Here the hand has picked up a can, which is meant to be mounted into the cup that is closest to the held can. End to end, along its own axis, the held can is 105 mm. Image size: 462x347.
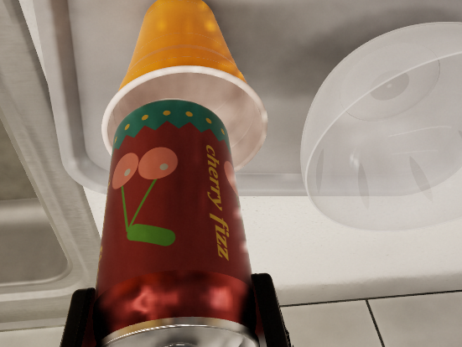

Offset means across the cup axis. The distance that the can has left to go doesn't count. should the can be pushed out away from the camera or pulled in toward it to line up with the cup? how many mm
pushed out away from the camera, 13 mm
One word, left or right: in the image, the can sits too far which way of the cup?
left
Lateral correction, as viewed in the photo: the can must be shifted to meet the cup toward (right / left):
Right
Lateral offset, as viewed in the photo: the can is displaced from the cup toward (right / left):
Left
